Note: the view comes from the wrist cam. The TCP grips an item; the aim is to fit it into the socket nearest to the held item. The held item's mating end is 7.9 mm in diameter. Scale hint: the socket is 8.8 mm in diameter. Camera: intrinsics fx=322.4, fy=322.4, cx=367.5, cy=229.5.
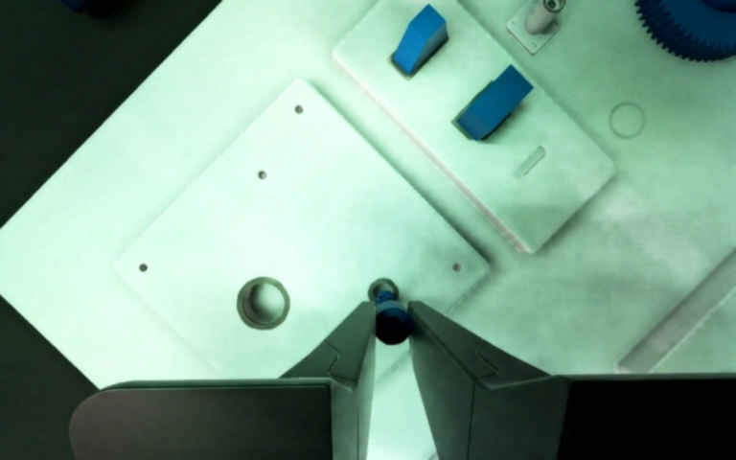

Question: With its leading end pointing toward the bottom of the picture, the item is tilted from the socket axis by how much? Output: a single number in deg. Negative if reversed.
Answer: -4

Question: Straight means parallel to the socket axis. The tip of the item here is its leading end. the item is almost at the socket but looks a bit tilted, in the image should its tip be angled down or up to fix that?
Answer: its tip should be angled down.
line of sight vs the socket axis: 13 deg
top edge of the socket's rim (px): (383, 283)

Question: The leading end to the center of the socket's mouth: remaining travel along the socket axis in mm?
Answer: Hard to tell from nearly end-on: roughly 0 to 6 mm. A look from the side would settle it.
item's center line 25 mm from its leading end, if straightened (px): (390, 318)

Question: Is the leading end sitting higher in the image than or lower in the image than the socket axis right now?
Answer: lower

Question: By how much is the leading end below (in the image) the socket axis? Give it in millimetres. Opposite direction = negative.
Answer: 1.7
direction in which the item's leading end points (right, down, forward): [-0.02, -0.09, 1.00]
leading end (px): (386, 299)
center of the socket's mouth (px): (383, 293)
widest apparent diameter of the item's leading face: 20 px
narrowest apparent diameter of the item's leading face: 19 px
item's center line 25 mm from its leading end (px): (391, 323)
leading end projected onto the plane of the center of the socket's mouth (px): (385, 298)
